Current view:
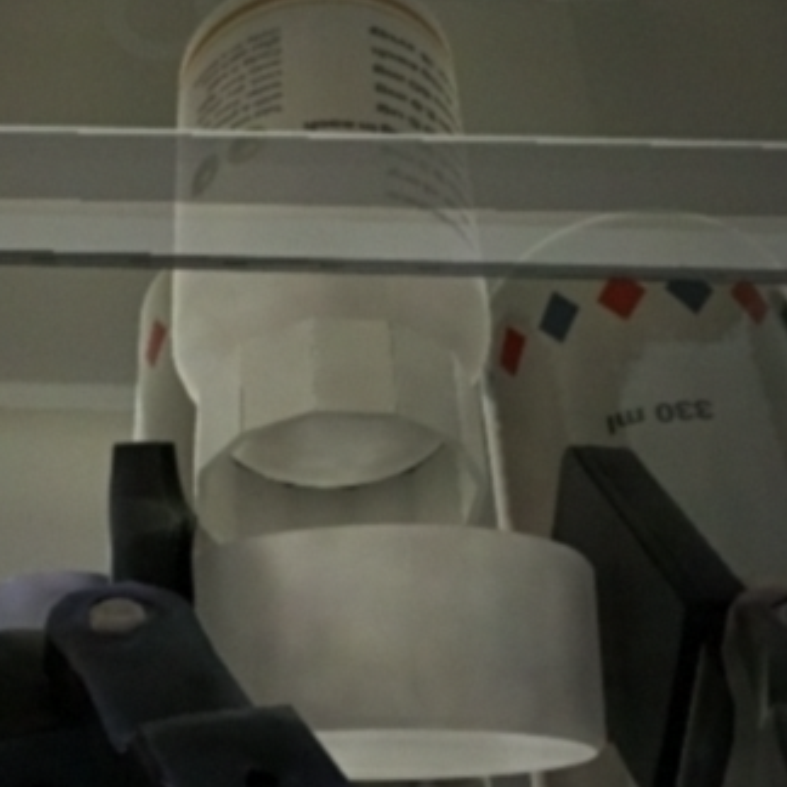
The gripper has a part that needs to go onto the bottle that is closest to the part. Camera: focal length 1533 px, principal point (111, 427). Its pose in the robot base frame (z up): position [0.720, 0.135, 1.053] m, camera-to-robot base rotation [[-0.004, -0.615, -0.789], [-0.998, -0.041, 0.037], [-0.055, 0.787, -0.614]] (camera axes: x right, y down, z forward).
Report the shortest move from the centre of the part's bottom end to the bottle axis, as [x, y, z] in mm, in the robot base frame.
[-26.2, -0.2, 0.0]
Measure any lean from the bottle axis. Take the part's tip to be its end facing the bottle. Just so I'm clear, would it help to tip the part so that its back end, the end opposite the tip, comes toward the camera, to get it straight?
Yes
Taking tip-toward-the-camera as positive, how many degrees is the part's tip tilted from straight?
19 degrees
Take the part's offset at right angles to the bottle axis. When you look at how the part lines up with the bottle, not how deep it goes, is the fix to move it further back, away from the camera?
Yes
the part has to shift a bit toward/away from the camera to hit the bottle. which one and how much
away, 26.0 mm
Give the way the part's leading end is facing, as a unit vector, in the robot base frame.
[0.33, 0.04, -0.94]
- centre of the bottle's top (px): (338, 502)
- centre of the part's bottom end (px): (373, 578)
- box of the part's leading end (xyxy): [164, 523, 592, 621]
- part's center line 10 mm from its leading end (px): (378, 673)
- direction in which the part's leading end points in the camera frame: [0.01, -0.95, 0.32]
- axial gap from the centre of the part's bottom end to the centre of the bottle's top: 28.3 mm
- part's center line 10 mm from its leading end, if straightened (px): (378, 662)
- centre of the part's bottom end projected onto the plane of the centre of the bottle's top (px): (361, 372)
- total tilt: 19°
